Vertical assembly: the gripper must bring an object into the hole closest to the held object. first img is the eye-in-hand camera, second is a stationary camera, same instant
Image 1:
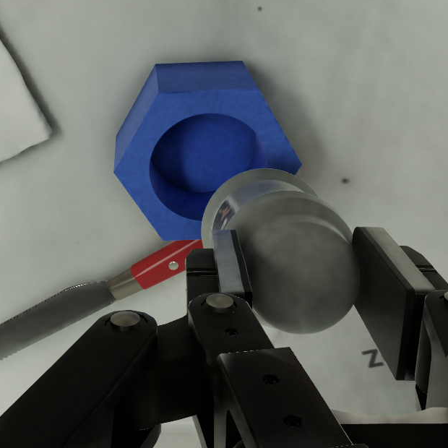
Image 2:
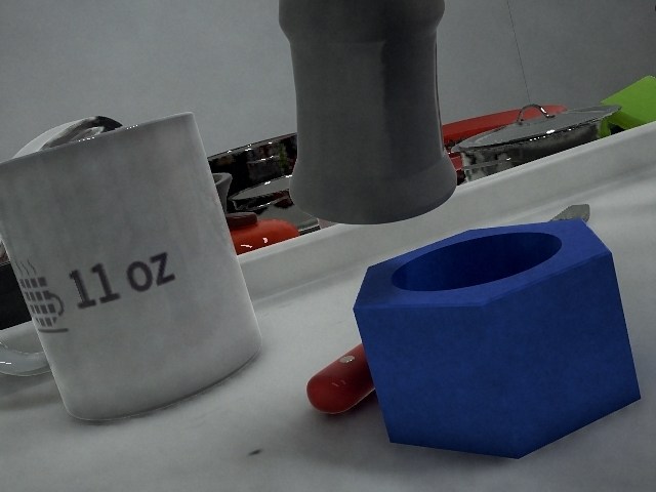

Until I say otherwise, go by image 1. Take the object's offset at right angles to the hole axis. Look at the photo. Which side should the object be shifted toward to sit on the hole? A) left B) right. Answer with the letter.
A
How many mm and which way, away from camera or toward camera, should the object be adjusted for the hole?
17.4 mm toward the camera.
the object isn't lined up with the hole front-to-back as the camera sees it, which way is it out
back, away from the camera
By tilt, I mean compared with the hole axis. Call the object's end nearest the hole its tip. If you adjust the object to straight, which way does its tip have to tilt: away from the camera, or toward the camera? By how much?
Toward the camera, 20.1 degrees
